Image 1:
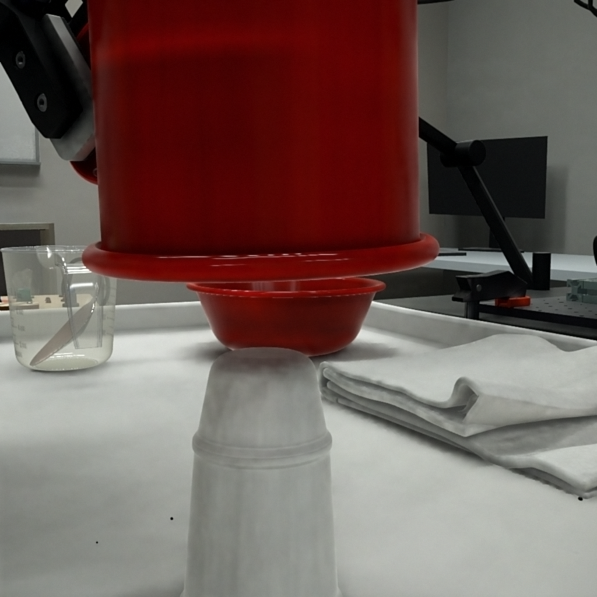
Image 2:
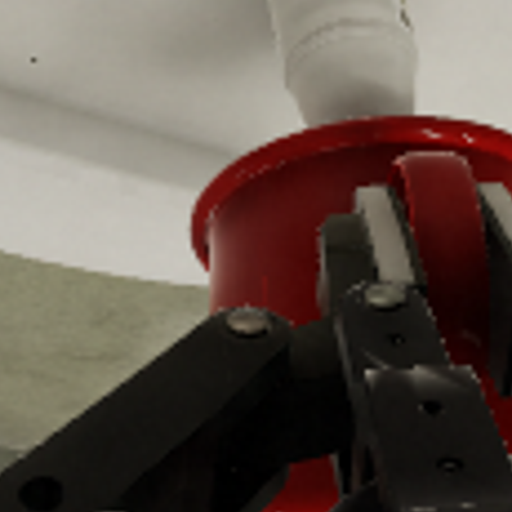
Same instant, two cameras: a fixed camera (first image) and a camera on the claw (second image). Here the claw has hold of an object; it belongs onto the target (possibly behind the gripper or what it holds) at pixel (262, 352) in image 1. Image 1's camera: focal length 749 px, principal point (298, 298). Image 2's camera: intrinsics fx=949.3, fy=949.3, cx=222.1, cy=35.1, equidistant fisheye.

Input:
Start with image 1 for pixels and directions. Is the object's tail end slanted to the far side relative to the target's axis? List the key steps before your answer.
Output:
If it were straight, the object would be seen about 87° from end-on
It's seen about 84° from end-on
Its tail end leans 87 - 84 = 3° to the near side, so its leading end points to the far side
Answer: No

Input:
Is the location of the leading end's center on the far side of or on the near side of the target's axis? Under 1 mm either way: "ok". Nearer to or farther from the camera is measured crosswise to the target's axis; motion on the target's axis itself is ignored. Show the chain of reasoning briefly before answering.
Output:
Image 1: leading end at (262, 260), target at (262, 352)
Image 2: leading end at (379, 221), target at (364, 139)
Let g be the gap along the axis, d the offset away from image 1's camera, and s the offset to the right in image 1
s ≈ 0.0 mm
In image 1 it looks 24.2 mm out along the axis: 0.98 g + 0.18 d = 24.2
In image 2 it looks 0.1 mm across the axis (right is positive): 0.91 d + 0.41 s = 0.1
Solving: g = 24.7 mm, d = 0.1 mm
Answer: ok

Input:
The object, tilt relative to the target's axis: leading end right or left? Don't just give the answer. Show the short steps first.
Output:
Leading end at (262, 260)
50 mm back along its center line: (256, 64)
If it were straight, that would be at (262, 66)
The difference has a component of 5.2 px left
At about 3.92 px/mm, that's 5.2 / 3.92 = 1.3 mm
Its tail end leans asin(1.3 / 50) = 1° that way, so its leading end points right
Answer: Right
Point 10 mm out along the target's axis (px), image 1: (262, 315)
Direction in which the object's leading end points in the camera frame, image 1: [0.02, 0.99, 0.16]
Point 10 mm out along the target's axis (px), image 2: (370, 171)
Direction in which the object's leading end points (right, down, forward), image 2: [0.01, -0.75, 0.66]
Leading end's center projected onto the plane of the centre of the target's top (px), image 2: (365, 139)
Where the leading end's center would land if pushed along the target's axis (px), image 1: (262, 352)

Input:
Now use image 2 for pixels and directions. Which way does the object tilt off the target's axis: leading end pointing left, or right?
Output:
Right

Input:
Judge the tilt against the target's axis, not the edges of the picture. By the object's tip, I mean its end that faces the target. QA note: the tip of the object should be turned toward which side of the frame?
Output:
Left
